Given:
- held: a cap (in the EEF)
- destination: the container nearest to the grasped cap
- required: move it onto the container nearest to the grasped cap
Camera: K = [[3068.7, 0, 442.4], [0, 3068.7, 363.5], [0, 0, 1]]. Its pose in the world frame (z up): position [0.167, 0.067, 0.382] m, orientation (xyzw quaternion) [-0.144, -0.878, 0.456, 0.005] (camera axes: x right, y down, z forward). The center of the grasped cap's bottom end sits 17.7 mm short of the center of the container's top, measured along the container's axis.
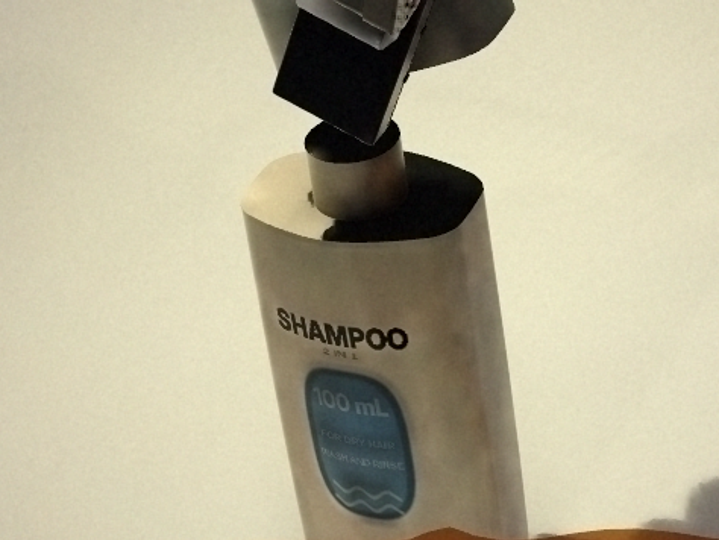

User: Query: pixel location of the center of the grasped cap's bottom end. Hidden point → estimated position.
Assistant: (394, 38)
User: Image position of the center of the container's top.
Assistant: (351, 137)
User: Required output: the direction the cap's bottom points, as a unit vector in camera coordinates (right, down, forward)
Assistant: [0.30, 0.82, 0.49]
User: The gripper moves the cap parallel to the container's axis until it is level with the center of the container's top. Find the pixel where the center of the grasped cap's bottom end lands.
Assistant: (406, 120)
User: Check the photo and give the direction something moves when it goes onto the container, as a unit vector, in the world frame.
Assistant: [0.00, 0.00, -1.00]
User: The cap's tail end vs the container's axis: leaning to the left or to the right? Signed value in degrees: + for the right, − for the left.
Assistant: -10.0
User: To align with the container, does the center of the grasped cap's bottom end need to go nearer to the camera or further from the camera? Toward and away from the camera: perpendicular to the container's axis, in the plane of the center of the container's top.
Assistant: Nearer
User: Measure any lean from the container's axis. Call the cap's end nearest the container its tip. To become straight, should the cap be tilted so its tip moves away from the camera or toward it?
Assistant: It should be tilted so its tip moves away from the camera.
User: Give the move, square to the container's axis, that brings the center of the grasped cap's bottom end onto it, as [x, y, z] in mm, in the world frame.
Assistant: [11.0, 1.1, 0.0]
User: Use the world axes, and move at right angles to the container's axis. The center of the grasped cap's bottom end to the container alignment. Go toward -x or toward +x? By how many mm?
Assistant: 11 mm +x
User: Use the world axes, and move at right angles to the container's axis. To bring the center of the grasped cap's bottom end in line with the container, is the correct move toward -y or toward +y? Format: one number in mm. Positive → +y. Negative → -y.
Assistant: 1
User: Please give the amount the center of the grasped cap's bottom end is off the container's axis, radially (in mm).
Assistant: 11
